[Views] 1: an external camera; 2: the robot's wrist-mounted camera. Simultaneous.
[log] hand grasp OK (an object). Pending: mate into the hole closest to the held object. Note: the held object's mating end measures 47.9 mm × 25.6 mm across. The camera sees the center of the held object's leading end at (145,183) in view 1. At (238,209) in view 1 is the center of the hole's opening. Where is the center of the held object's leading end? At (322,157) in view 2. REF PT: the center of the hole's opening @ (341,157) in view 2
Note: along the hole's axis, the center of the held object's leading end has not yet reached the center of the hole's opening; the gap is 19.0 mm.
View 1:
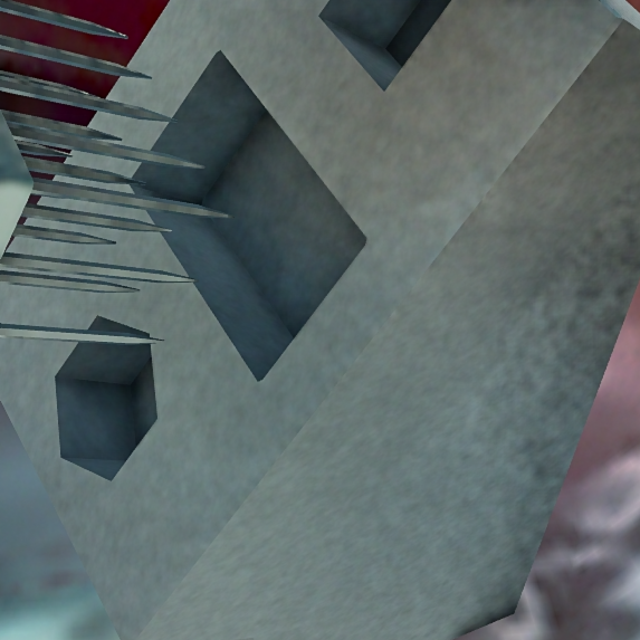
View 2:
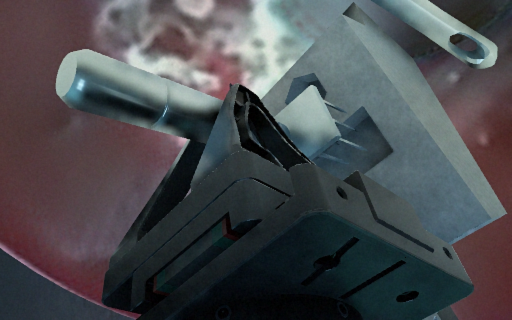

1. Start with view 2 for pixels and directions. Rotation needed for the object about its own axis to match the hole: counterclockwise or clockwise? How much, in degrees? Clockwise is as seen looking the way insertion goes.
Counterclockwise, 1.1 deg
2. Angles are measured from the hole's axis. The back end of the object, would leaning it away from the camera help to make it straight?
No
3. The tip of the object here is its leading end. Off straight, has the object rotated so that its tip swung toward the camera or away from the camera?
Toward the camera
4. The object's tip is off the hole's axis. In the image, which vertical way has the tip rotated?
Down
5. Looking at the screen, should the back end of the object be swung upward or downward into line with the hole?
downward
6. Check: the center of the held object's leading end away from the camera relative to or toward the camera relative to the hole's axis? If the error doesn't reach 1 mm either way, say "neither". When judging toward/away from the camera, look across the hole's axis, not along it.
neither
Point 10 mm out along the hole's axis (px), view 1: (190,196)
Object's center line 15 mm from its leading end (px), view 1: (50,167)
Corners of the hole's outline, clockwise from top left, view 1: (219,48), (368,240), (259,384), (127,182)
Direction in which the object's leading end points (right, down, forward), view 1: [0.67, 0.07, 0.74]
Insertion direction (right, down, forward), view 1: [0.54, 0.14, 0.83]
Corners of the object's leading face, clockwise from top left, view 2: (283,162), (347,112), (368,150), (299,199)
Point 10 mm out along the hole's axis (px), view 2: (332,156)
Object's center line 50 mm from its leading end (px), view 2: (258,136)
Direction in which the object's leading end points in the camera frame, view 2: [0.68, 0.18, 0.71]
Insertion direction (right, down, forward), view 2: [0.67, 0.01, 0.74]
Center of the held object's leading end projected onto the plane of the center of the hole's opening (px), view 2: (341,157)
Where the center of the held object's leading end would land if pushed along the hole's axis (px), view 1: (239,210)
